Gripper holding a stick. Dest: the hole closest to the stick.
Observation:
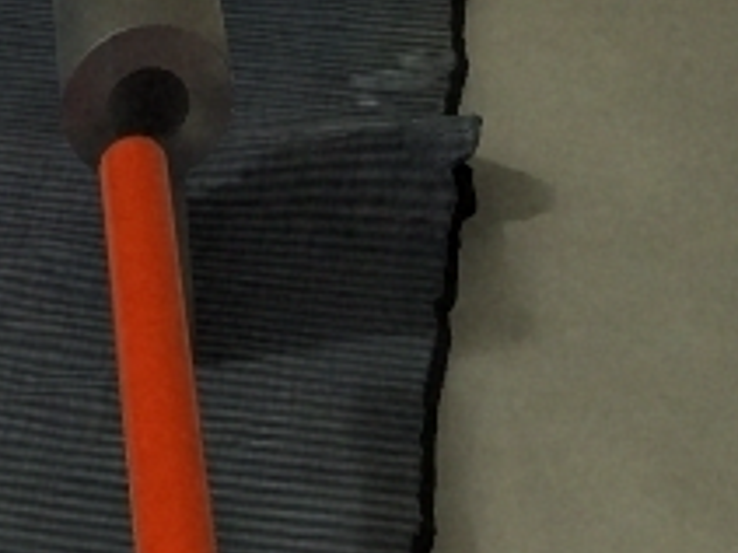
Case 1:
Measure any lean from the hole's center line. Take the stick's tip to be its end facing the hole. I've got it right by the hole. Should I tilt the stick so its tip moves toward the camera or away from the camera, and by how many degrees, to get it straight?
Tip away from the camera, 4°
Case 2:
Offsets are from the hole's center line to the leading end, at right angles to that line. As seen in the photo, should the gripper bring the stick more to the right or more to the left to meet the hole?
It should bring it more to the right.
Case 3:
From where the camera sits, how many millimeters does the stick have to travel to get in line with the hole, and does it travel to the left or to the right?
2.6 mm, to the right
